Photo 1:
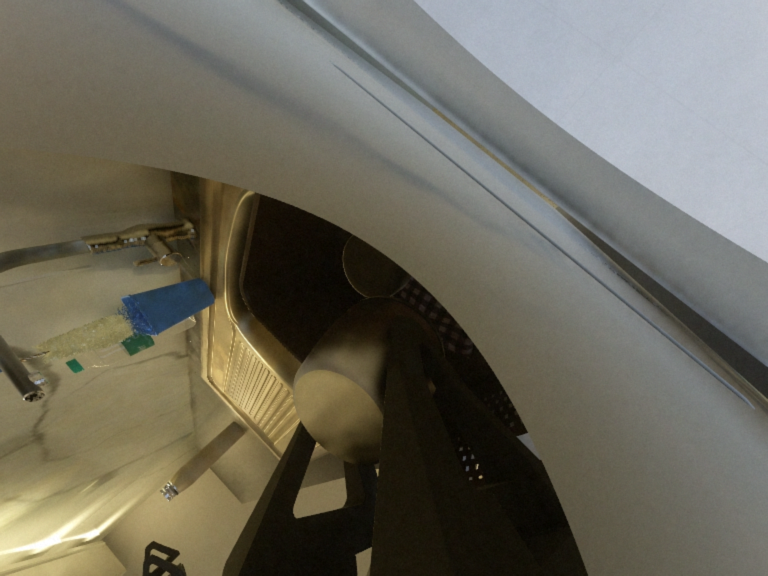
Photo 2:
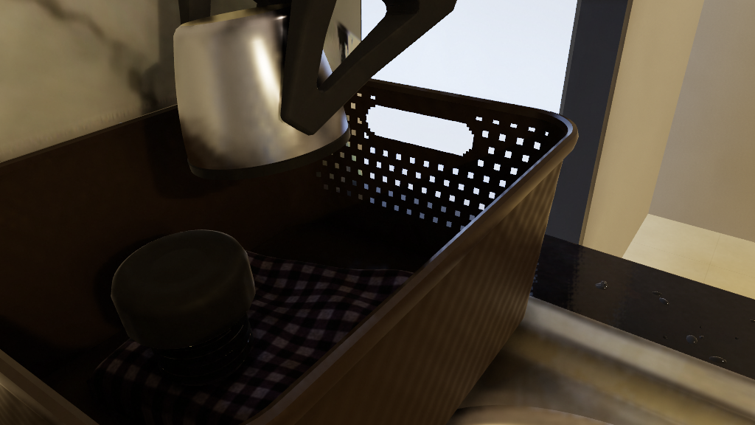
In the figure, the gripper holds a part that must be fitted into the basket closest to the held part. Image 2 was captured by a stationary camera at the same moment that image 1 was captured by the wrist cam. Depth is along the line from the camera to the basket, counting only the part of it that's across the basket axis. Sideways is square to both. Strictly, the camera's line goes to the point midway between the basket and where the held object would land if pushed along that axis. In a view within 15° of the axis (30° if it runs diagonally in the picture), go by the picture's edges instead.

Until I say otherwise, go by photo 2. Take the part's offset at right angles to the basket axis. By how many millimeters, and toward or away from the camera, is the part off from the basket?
2.8 mm away from the camera.
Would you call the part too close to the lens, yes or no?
No
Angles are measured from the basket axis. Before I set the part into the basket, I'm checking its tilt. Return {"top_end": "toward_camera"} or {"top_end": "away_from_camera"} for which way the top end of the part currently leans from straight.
{"top_end": "away_from_camera"}
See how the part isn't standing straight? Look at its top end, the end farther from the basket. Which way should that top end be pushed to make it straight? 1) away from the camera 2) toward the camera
2
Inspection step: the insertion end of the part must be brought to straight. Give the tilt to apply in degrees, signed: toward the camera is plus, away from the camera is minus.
-6°
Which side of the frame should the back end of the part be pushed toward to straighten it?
Right
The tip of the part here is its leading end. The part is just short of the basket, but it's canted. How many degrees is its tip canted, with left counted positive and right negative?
-8°
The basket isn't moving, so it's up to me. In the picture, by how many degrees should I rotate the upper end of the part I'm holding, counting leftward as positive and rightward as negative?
-8°
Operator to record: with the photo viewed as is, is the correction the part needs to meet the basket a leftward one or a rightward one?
Leftward
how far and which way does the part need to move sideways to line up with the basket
1.0 mm left
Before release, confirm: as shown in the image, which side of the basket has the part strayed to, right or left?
Right
